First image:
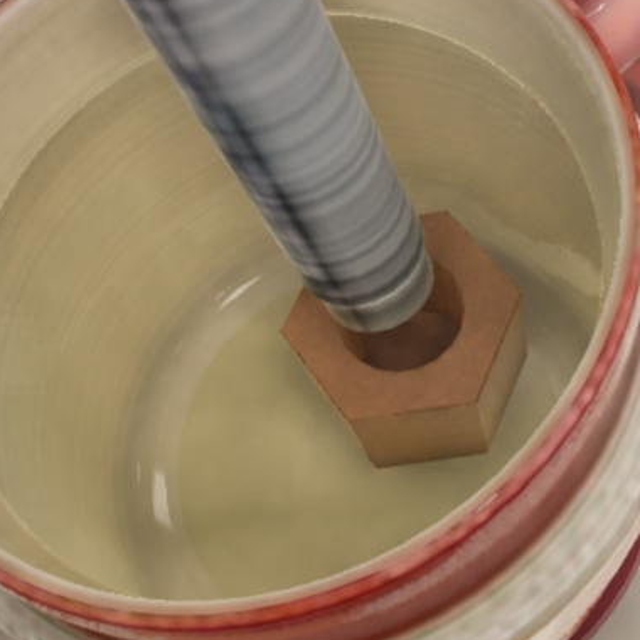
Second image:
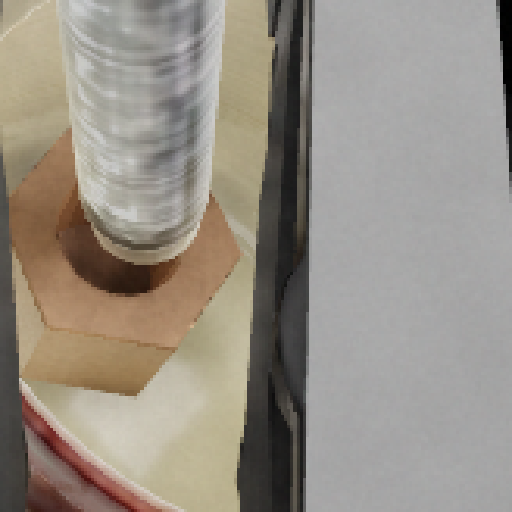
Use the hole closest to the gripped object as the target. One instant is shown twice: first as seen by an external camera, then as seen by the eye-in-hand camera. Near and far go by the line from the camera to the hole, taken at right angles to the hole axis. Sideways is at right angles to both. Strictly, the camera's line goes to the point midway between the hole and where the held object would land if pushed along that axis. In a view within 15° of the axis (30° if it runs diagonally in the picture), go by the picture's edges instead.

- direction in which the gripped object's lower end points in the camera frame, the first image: [0.31, 0.56, 0.77]
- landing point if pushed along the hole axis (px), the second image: [128, 242]
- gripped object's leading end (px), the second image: [144, 214]

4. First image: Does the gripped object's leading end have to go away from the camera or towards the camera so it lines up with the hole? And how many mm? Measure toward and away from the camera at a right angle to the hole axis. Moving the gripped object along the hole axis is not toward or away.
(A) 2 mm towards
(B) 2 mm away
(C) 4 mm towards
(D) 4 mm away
B

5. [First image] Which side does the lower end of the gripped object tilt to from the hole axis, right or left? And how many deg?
right, 5°

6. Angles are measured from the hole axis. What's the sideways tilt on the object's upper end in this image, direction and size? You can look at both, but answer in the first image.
Left, 5°

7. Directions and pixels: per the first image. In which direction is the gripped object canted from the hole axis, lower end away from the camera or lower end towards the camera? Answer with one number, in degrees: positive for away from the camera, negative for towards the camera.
-12

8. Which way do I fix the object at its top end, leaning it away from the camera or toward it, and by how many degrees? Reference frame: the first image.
Toward the camera, 12°
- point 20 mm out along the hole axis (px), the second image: [152, 177]

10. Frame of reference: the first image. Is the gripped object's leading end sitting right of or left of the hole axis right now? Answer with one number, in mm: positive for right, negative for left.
-1
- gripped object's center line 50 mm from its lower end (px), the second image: [141, 41]
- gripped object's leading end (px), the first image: [383, 291]
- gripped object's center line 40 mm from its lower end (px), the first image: [273, 91]
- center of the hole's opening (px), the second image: [122, 230]
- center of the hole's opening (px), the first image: [399, 310]
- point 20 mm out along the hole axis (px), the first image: [378, 250]
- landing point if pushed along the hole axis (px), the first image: [394, 322]

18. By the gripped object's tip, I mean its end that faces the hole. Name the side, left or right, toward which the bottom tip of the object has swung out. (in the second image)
right

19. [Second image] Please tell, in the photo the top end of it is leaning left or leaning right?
left
